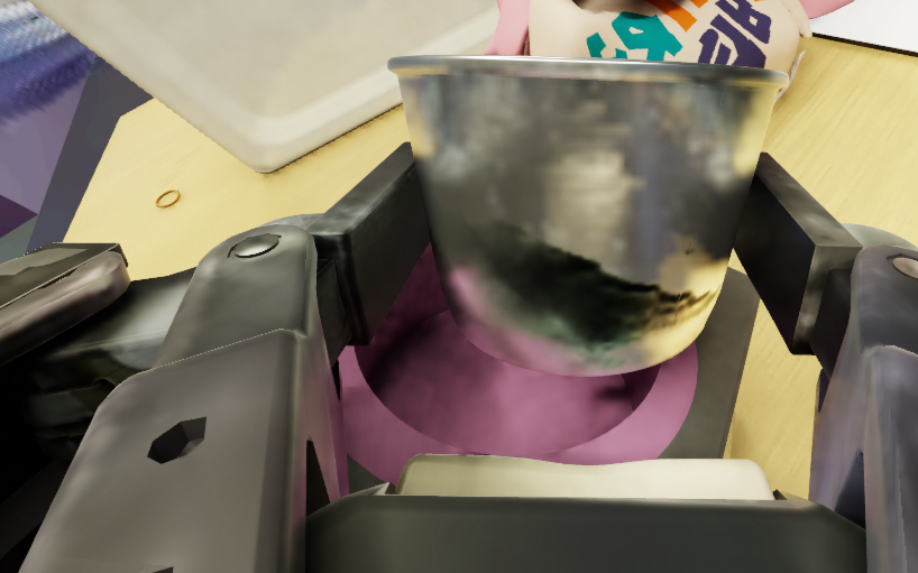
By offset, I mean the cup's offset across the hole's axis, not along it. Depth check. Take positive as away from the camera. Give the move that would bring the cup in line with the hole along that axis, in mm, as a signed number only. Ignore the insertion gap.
+4

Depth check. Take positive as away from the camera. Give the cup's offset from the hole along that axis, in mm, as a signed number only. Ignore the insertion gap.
-4

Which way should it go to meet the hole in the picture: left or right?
Left

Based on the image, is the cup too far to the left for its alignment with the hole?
No

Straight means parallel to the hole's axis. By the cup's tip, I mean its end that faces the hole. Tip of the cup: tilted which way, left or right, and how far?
9° to the right

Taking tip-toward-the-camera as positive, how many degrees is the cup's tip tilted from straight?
11 degrees

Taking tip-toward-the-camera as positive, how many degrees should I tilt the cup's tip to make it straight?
-11 degrees
